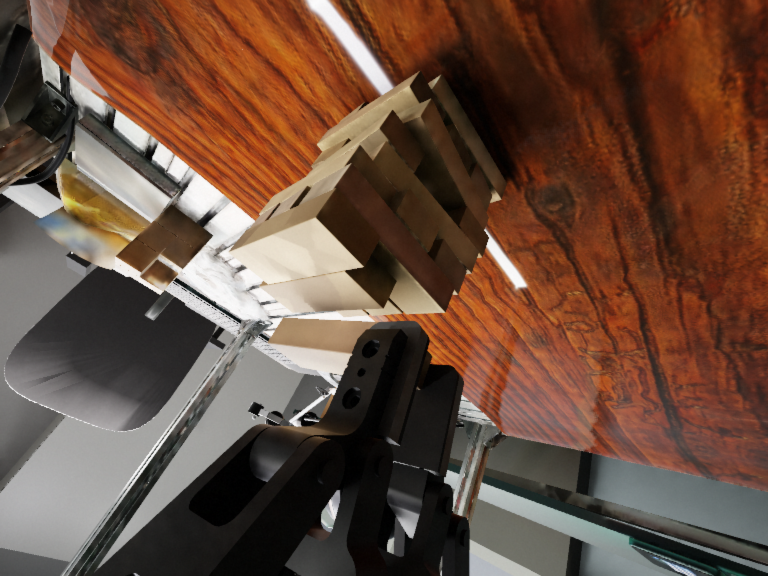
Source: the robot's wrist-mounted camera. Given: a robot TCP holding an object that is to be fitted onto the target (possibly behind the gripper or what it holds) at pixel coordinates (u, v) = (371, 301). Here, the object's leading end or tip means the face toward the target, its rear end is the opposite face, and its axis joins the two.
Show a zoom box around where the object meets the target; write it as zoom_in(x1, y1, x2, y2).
zoom_in(230, 230, 450, 450)
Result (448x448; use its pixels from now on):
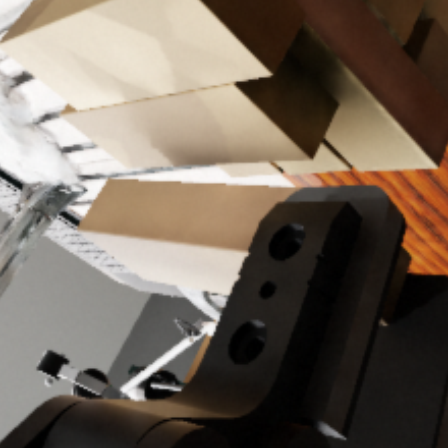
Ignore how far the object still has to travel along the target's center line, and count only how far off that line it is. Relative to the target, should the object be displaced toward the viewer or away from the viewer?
Away from the viewer
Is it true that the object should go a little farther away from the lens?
Yes
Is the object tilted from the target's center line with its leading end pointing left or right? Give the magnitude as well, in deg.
Left, 1.2°
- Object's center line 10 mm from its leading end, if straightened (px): (224,252)
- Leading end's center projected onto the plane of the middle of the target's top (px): (290,124)
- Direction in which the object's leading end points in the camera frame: [0.37, -0.79, 0.49]
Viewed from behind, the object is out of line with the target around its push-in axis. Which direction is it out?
Clockwise
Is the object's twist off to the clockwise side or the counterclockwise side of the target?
clockwise
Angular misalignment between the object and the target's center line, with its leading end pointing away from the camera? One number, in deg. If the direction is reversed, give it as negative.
+1.4
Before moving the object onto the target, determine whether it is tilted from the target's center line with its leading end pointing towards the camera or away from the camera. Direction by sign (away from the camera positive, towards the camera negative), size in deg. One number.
+1.4
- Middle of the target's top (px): (287,145)
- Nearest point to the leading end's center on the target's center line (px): (244,230)
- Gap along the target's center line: 25 mm
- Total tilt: 1.8°
